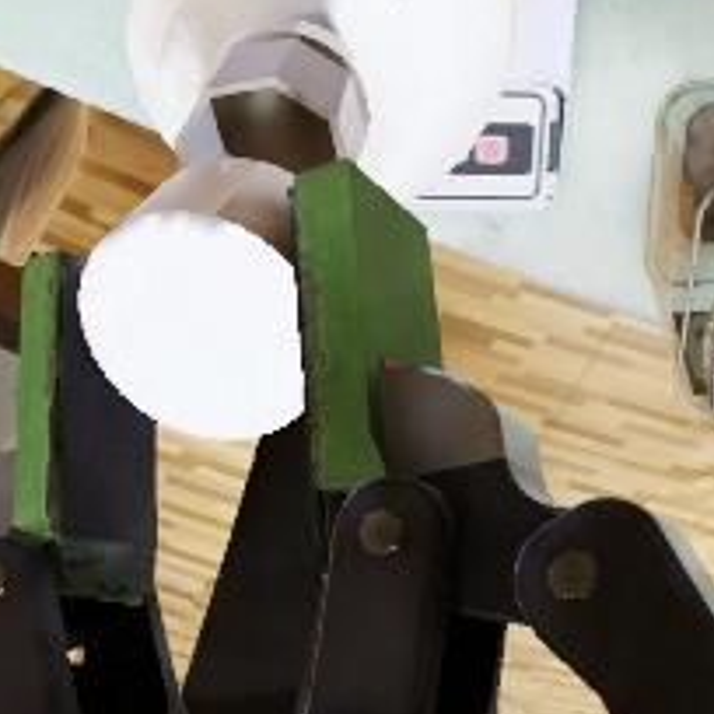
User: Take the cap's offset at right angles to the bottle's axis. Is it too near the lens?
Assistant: No

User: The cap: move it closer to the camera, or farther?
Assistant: Closer

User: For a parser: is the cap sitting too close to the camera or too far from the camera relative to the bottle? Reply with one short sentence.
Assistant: It is too far from the camera.

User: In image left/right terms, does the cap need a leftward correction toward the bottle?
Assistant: Yes

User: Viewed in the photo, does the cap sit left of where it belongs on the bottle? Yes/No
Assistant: No

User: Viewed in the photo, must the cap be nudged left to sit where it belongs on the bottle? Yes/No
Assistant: Yes

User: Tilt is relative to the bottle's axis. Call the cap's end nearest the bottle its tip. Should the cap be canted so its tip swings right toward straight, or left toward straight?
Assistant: Left

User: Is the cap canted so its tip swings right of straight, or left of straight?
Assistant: Right
